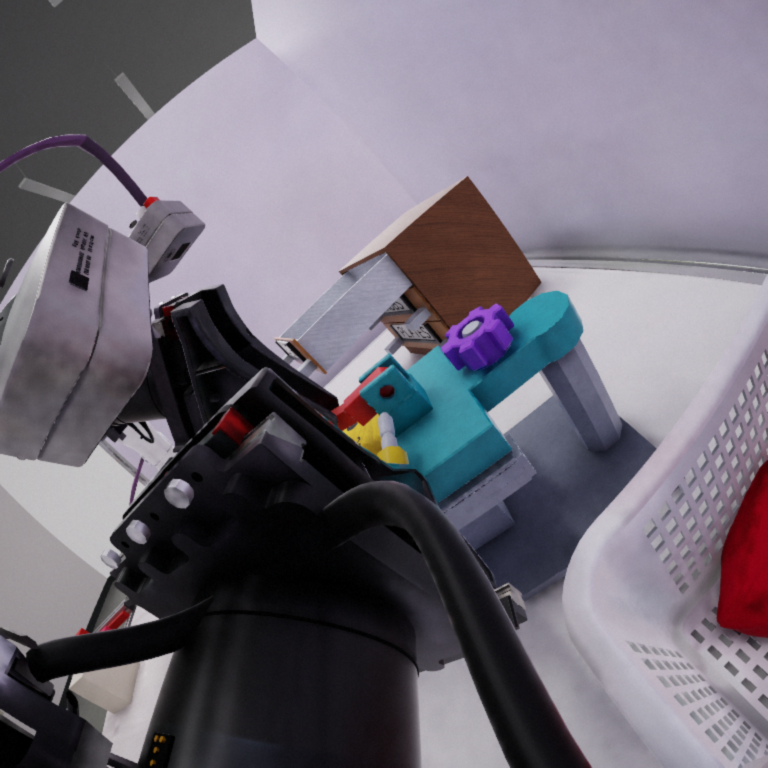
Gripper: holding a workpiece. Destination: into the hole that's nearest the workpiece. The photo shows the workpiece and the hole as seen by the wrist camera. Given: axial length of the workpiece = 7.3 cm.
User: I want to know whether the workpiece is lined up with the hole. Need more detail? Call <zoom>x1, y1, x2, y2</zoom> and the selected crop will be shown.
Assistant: <zoom>340, 360, 440, 460</zoom>
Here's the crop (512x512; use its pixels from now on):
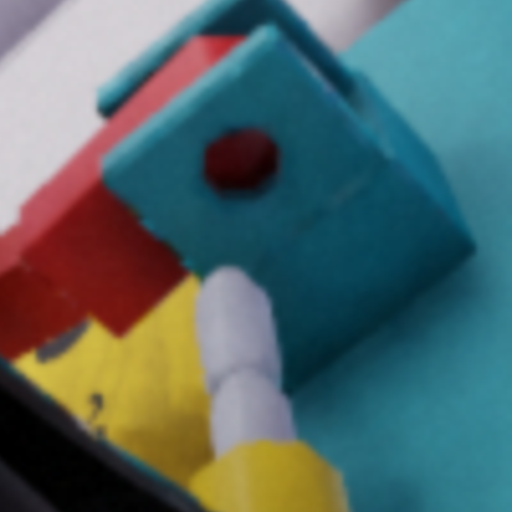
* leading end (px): (227, 284)
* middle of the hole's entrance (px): (243, 169)
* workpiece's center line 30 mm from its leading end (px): (258, 465)
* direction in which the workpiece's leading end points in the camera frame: [-0.11, -0.55, 0.83]
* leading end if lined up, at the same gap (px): (258, 241)
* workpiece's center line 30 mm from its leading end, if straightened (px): (251, 427)
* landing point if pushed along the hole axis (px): (214, 210)

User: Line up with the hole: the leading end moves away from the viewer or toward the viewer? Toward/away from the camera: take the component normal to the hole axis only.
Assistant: toward

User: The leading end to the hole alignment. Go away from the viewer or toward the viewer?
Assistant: toward

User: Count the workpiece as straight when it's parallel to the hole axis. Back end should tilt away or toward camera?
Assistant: toward

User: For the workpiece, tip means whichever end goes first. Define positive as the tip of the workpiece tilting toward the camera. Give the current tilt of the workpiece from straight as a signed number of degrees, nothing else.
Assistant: 10

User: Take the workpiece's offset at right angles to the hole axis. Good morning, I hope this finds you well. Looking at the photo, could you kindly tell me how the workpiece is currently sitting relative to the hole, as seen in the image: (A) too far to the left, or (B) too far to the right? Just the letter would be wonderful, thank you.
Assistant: A

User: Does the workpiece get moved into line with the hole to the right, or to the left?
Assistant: right
